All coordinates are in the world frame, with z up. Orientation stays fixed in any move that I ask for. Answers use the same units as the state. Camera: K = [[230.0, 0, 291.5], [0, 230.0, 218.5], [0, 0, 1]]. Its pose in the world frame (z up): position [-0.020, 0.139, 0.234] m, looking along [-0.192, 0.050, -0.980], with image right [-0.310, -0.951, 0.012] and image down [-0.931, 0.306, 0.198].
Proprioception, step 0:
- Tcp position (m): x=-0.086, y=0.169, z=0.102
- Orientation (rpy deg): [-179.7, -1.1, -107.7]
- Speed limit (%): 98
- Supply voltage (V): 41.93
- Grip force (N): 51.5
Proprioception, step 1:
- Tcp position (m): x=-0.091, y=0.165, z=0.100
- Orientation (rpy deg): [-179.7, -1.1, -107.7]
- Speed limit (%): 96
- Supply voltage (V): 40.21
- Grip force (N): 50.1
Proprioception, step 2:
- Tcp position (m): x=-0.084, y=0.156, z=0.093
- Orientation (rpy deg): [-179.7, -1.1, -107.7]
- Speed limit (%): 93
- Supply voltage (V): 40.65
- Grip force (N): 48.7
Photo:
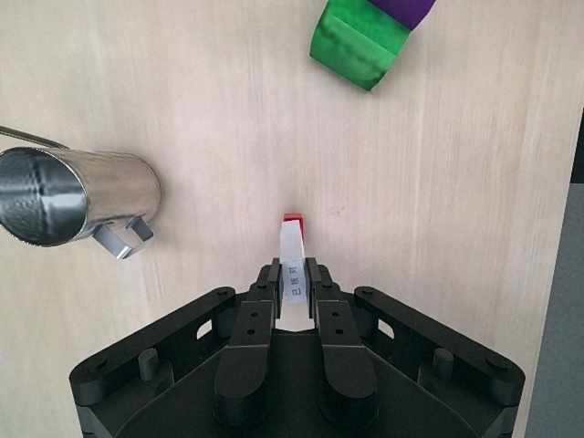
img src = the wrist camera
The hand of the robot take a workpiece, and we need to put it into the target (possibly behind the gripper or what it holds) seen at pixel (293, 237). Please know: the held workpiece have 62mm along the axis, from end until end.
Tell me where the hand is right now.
x=-0.084, y=0.156, z=0.093
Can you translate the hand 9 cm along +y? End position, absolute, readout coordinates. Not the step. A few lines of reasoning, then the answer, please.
Now at x=-0.084, y=0.156, z=0.093
Move by x=0.000, y=0.090, z=0.000
x: -0.084 + 0.000 = -0.084
y: 0.156 + 0.090 = 0.246
z: 0.093 + 0.000 = 0.093
Answer: x=-0.084, y=0.246, z=0.093
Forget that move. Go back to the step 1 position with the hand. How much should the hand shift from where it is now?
x=-0.007, y=0.009, z=0.007
